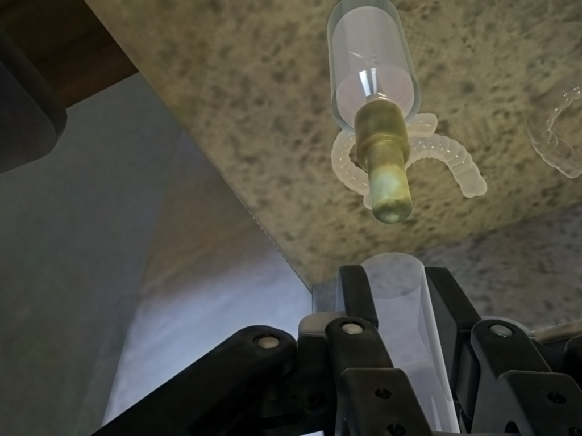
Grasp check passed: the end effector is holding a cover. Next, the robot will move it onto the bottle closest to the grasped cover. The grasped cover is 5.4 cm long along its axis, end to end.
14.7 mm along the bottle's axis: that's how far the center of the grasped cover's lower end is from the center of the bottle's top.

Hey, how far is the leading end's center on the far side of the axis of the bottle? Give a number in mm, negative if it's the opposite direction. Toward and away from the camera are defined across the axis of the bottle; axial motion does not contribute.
12
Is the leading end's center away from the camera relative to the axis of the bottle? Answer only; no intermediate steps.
yes
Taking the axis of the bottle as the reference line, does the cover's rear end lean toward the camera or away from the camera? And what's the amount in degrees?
toward, 1°
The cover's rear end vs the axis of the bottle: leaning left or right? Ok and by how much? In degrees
right, 1°
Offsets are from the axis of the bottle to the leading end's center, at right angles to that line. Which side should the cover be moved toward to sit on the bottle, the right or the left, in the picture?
right
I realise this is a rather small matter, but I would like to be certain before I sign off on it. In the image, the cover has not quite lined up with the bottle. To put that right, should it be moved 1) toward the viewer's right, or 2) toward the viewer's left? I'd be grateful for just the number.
1
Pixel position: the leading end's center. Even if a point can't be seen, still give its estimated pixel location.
[389, 276]
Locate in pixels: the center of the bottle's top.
[392, 211]
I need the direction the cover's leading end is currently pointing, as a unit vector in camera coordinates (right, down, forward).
[0.01, -0.67, 0.74]
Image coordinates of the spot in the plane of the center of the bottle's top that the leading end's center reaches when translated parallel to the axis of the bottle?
[384, 241]
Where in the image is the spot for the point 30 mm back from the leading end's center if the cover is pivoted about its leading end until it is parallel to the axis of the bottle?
[401, 364]
